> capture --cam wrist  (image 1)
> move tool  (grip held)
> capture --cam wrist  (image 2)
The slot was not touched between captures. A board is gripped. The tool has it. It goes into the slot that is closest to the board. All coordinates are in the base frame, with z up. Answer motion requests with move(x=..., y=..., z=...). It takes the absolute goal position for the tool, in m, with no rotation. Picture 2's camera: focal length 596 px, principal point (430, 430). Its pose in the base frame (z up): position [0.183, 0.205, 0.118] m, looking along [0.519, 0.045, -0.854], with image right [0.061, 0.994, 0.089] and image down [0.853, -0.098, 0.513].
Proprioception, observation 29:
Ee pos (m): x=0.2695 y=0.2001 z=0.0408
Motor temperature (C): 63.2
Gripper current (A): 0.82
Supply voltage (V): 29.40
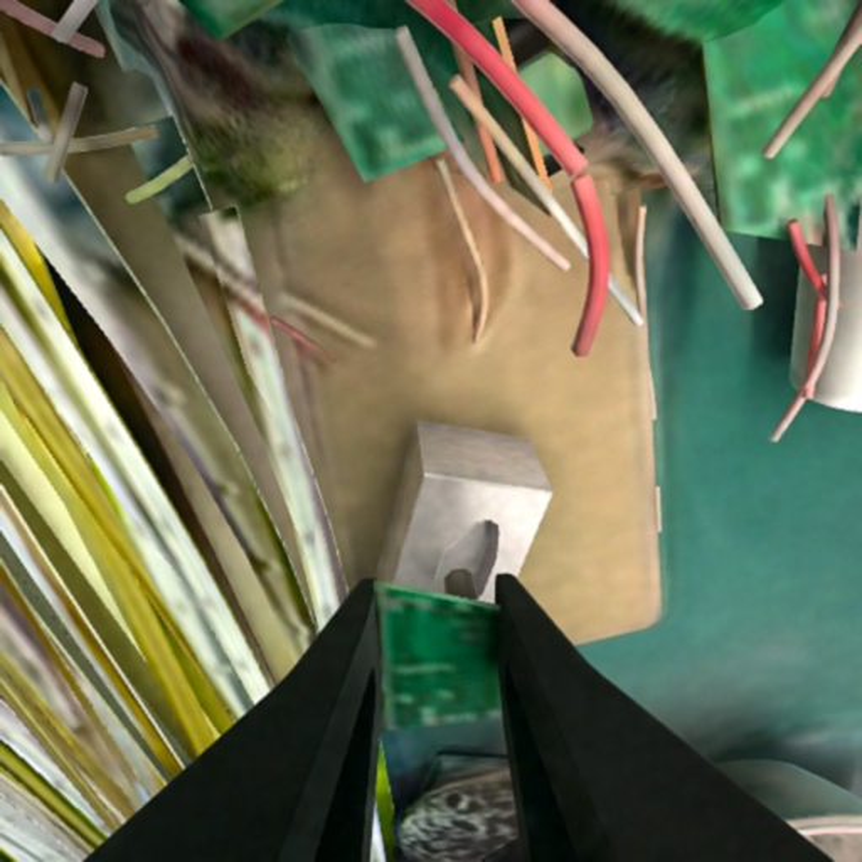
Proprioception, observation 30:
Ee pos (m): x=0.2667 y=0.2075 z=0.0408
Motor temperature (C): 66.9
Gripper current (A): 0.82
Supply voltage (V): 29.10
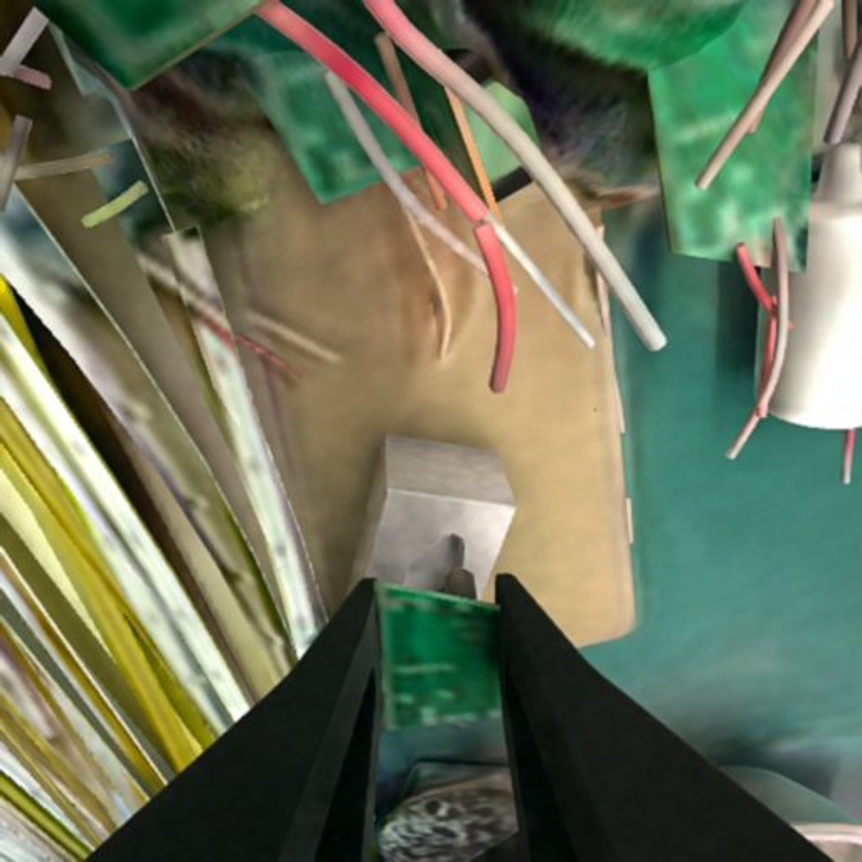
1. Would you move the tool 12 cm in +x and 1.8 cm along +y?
move(x=0.3867, y=0.2255, z=0.0408)

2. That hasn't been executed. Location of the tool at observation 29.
x=0.2695 y=0.2001 z=0.0408
